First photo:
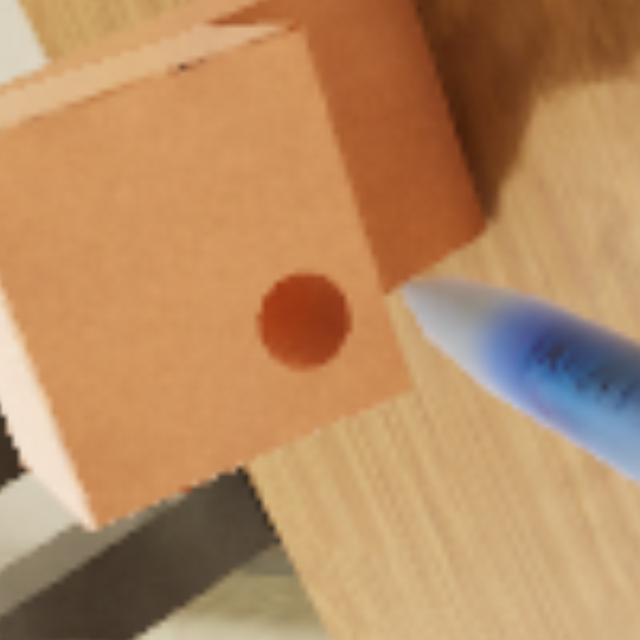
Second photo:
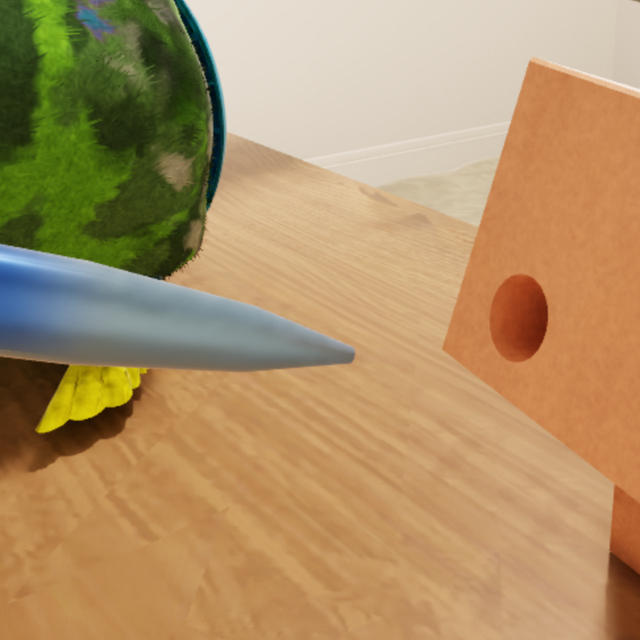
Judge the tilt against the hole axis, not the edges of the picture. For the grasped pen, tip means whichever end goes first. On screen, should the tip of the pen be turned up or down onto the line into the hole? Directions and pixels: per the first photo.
down
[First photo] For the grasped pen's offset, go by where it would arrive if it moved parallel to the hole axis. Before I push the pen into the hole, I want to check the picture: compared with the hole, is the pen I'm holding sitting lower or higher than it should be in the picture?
higher
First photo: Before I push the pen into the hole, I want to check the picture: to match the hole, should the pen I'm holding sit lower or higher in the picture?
lower
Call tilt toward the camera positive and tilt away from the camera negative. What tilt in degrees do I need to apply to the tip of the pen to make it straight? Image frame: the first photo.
+4°
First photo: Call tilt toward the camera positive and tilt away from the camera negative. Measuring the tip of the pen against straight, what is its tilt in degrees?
-4°
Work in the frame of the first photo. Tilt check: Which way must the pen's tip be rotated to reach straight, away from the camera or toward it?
The tip must be rotated 4° toward the camera.
